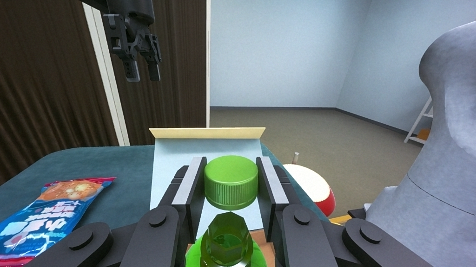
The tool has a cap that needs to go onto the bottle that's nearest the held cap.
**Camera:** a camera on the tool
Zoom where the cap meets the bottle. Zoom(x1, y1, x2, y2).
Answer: zoom(140, 90, 290, 240)
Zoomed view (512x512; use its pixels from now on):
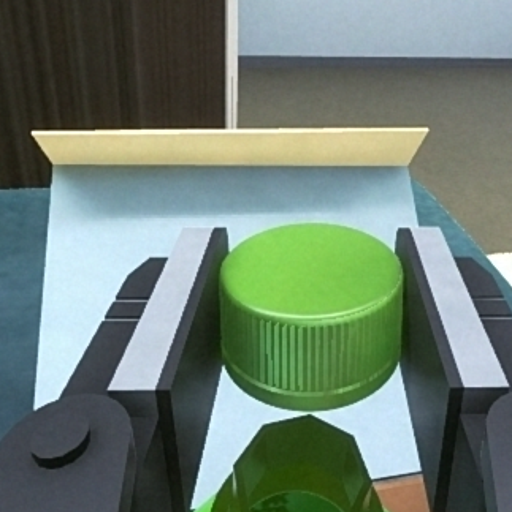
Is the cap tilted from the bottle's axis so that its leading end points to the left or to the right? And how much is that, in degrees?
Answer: right, 4 deg
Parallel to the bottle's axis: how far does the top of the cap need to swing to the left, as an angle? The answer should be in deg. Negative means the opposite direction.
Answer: -4
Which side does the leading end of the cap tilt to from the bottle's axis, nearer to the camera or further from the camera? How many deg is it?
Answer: nearer, 5 deg
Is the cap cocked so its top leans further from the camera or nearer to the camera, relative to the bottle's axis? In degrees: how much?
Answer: further, 5 deg
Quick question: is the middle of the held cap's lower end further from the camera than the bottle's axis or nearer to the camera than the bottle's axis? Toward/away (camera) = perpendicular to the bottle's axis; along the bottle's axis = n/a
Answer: further
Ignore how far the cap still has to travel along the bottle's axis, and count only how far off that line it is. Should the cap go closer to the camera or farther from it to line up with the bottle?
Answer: Closer
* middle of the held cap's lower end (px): (311, 342)
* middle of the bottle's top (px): (302, 473)
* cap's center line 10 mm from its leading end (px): (311, 292)
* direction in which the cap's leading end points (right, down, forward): [-0.01, 0.94, 0.34]
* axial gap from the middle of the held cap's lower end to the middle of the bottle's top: 24.2 mm
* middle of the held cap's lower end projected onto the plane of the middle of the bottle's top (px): (303, 439)
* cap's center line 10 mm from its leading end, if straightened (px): (315, 295)
